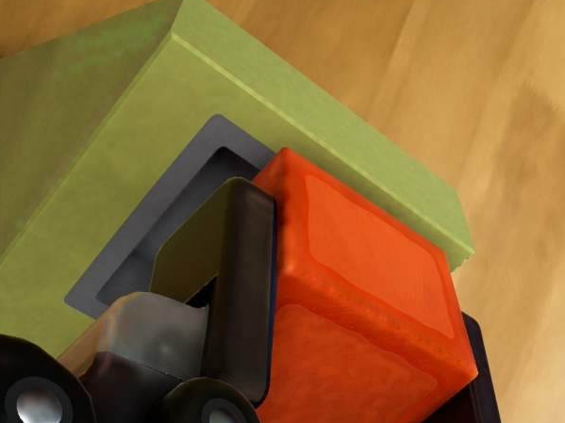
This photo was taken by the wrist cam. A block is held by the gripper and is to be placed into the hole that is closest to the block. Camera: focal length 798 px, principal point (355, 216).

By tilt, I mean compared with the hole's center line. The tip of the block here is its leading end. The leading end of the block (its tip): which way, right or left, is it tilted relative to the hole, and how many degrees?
Left, 4°

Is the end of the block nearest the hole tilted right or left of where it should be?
left

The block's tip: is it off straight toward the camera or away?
Toward, by 6°.

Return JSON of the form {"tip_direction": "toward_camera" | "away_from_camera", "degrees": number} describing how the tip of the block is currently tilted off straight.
{"tip_direction": "toward_camera", "degrees": 6}

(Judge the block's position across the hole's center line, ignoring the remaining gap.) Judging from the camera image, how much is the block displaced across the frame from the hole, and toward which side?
10 mm toward the right

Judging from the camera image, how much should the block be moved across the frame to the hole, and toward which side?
10 mm toward the left

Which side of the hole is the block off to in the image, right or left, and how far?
Right, 10 mm

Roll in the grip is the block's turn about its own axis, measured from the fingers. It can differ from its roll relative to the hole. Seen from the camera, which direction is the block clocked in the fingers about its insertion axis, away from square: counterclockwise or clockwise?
counterclockwise

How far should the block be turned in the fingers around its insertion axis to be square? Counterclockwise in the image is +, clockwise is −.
-2°

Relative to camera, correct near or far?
Far

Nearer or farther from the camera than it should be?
nearer

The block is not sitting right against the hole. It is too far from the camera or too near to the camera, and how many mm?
Too near to the camera, by 10 mm.
